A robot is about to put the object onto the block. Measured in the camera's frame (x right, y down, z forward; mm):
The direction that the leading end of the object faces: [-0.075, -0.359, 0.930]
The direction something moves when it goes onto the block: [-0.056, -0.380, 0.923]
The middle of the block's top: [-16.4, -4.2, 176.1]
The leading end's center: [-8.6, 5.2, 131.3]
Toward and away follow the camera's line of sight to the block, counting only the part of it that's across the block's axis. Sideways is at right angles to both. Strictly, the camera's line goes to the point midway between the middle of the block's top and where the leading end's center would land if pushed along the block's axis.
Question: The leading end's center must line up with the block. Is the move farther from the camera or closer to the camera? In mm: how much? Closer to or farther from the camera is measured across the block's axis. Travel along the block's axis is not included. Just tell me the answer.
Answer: 8.7 mm farther

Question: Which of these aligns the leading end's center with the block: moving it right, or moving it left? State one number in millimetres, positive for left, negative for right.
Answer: 4.7

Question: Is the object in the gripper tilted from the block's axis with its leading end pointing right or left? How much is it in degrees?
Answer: 1 degree left

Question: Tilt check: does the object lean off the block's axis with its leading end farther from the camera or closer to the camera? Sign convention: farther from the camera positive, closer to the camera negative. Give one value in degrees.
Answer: 1
